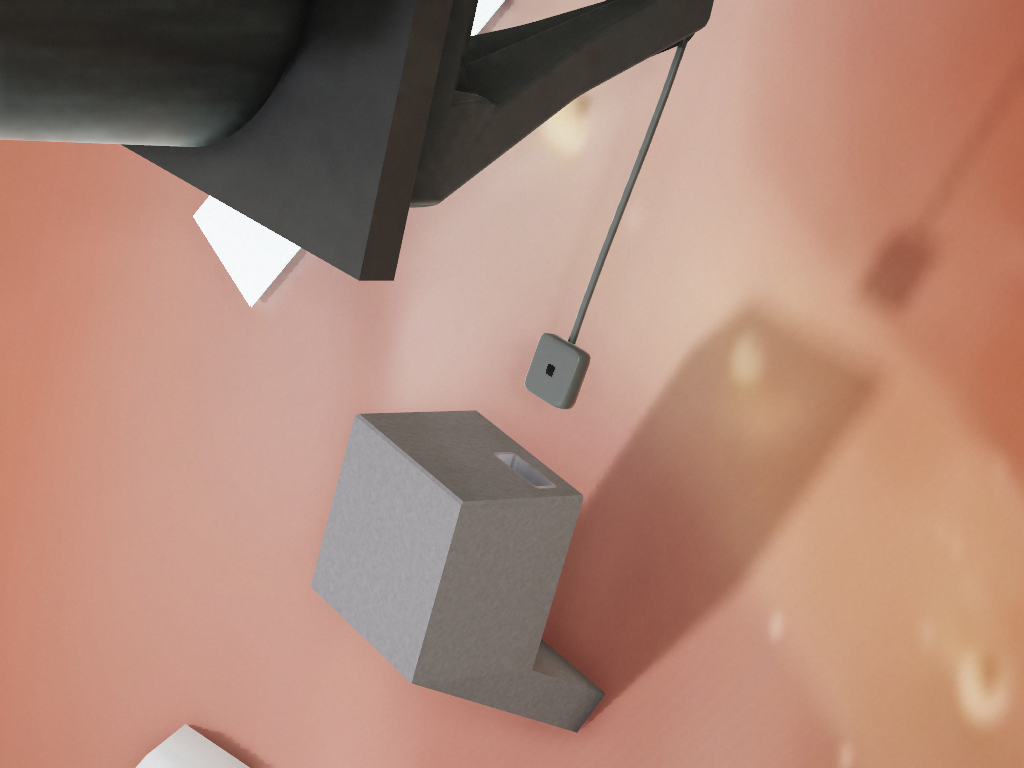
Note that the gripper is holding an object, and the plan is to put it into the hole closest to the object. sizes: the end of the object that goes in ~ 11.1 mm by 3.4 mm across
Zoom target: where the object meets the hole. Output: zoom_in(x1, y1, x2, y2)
zoom_in(330, 90, 740, 500)
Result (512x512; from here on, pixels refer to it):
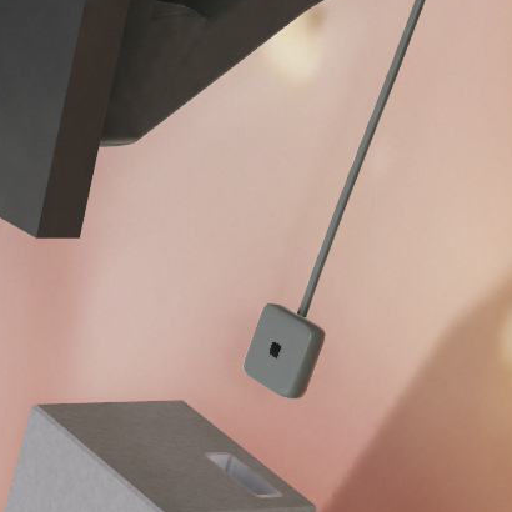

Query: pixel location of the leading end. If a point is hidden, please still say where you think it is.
[270, 387]

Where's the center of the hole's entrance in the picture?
[243, 474]

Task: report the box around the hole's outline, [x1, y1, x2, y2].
[206, 454, 280, 495]

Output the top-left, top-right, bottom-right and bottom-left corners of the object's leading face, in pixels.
[237, 371], [254, 373], [303, 404], [285, 402]

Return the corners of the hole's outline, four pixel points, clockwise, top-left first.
[206, 455], [231, 454], [280, 493], [255, 495]

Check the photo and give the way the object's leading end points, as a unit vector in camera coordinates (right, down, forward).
[-0.34, 0.91, 0.23]

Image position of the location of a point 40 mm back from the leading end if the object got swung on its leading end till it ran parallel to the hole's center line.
[347, 119]

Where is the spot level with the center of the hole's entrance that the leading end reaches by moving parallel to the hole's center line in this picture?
[241, 485]

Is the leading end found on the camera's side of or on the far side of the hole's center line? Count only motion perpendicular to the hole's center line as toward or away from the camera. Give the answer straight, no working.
camera's side

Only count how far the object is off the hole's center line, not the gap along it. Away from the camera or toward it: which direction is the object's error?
Toward the camera.

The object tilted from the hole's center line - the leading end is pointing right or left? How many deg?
left, 4°

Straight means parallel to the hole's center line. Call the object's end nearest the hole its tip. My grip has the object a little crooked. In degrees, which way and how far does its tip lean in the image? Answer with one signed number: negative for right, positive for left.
4°

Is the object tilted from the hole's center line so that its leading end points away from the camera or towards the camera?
towards

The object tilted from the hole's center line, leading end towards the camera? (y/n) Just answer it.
yes
